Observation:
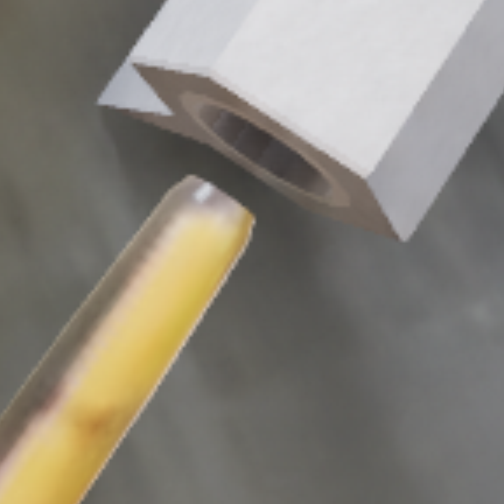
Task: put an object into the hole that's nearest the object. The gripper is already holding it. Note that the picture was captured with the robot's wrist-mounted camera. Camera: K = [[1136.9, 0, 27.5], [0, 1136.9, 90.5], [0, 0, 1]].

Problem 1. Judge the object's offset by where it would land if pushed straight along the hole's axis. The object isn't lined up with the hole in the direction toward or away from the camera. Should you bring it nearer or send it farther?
Farther
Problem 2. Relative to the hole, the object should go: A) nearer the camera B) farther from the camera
B
